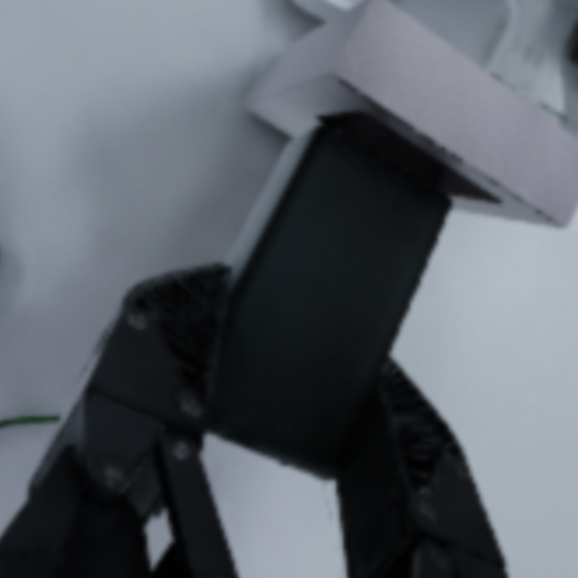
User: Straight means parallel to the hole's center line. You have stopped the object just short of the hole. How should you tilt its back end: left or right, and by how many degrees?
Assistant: Left, 3.1°

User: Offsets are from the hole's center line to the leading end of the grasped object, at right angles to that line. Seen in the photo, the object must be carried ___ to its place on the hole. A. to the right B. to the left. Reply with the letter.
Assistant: A

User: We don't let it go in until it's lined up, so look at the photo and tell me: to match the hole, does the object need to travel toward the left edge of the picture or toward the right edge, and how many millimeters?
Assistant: Toward the right edge, 9 mm

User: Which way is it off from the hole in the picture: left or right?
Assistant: Left

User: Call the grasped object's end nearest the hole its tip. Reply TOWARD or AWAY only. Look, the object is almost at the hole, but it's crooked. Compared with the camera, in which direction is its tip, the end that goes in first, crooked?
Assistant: AWAY

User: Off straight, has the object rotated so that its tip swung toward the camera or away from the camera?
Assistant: Away from the camera

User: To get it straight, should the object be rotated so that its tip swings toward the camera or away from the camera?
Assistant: Toward the camera
